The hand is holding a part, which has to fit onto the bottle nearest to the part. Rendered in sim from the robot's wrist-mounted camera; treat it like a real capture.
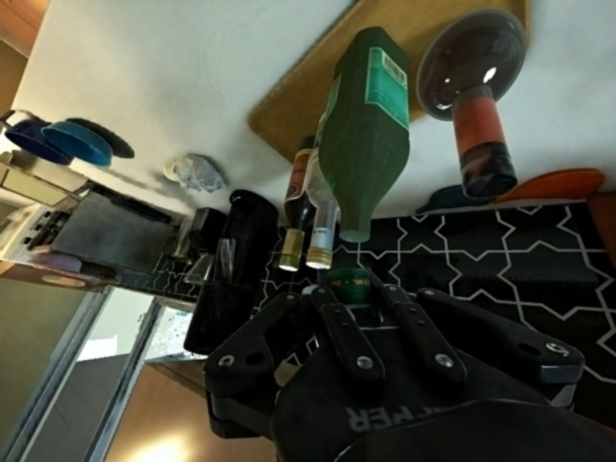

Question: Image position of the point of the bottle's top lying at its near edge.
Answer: [354, 230]
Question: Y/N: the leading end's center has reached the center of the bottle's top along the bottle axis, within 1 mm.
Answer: No
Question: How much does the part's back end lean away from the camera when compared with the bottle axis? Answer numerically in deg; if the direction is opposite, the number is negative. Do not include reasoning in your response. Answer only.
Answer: 0
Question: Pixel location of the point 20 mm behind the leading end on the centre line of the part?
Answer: [350, 302]
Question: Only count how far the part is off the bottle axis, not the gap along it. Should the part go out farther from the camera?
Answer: Yes
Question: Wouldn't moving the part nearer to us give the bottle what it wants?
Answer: No
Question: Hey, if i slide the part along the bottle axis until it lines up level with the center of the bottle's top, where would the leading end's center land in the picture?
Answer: [351, 231]
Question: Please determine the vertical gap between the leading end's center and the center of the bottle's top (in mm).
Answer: 34 mm
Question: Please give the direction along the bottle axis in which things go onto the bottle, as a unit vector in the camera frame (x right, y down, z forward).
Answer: [0.17, -0.91, 0.39]
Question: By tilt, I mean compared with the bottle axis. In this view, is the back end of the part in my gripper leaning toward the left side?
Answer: No
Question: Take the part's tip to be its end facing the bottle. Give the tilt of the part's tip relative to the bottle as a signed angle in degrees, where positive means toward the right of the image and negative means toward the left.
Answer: -11°
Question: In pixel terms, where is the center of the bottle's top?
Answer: [354, 236]
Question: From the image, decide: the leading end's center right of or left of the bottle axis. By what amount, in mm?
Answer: Left, 3 mm
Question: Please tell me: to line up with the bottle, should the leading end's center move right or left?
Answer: Right
